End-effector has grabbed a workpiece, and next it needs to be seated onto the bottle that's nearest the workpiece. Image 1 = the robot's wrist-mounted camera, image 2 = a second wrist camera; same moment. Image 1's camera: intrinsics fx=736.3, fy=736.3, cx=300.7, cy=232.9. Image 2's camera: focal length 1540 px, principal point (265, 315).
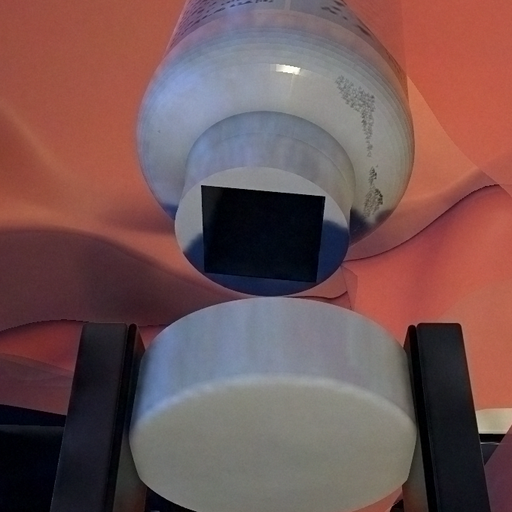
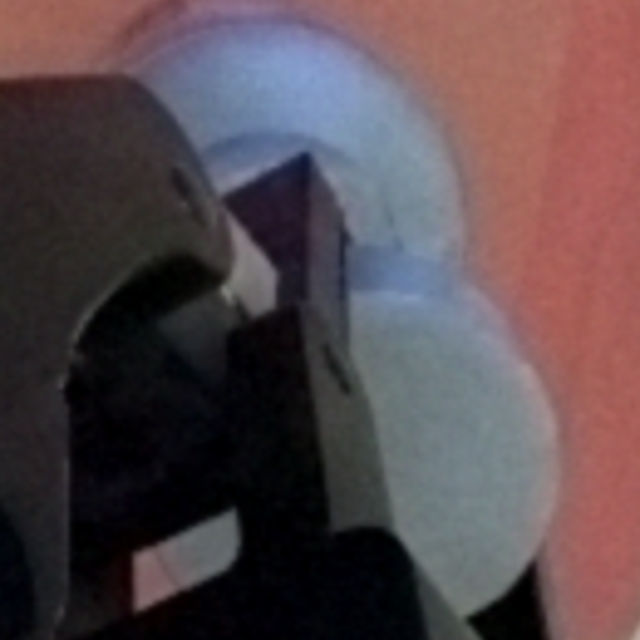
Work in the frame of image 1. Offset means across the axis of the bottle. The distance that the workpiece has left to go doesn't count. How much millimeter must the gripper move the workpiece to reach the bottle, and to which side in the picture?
5.6 mm to the left

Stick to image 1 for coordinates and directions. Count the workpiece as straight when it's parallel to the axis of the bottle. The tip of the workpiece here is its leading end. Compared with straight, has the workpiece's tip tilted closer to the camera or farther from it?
Closer to the camera.

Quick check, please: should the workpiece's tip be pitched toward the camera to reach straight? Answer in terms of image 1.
No

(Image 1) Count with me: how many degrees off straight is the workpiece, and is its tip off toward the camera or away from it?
2 degrees, toward the camera.

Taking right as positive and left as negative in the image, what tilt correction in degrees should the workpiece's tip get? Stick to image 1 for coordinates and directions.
5°

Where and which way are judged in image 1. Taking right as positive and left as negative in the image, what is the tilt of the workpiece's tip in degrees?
-5°

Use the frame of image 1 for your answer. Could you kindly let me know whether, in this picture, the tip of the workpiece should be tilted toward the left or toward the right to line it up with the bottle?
The tip should be tilted toward the right.
